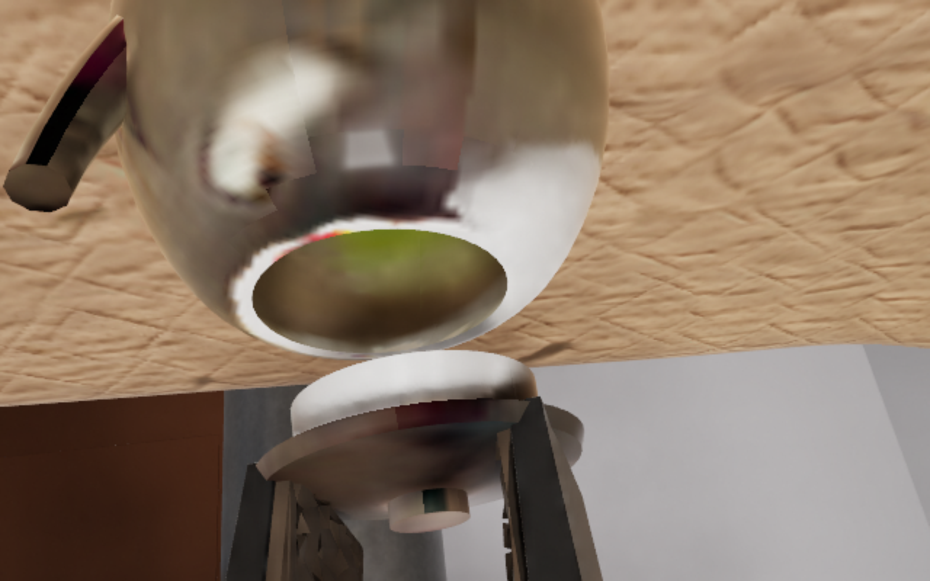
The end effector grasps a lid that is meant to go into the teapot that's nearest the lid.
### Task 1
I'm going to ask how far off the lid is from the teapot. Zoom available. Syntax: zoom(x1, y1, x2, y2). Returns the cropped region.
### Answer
zoom(160, 50, 670, 560)
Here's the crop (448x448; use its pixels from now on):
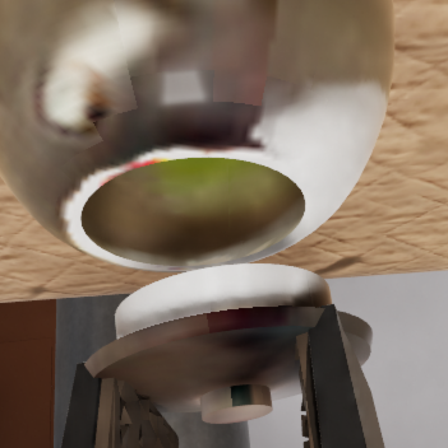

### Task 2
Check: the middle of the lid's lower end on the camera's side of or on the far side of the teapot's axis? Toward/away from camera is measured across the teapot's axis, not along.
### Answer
camera's side

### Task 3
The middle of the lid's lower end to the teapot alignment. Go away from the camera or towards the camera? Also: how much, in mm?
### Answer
away, 2.1 mm

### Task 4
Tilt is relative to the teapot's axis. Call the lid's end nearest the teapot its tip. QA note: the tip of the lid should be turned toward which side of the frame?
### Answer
Right

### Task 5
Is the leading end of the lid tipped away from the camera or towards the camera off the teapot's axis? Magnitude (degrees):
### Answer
towards, 1.4 deg

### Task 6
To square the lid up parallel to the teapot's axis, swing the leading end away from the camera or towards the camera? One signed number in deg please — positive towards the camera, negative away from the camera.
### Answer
-1.4

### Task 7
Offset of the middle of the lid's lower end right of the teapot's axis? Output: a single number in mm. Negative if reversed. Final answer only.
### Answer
3.6

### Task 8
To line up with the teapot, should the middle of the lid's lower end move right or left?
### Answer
left

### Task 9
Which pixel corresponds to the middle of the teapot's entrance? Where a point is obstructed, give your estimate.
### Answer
[195, 218]

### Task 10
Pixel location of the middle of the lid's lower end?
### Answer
[224, 308]

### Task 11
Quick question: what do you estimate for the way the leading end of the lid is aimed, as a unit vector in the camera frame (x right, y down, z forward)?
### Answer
[-0.15, -0.88, 0.45]

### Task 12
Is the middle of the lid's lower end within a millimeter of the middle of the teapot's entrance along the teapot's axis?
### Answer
no

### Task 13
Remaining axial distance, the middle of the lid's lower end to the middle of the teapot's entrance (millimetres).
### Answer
18.4 mm

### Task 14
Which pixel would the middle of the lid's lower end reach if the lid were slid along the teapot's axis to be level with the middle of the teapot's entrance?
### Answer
[215, 210]
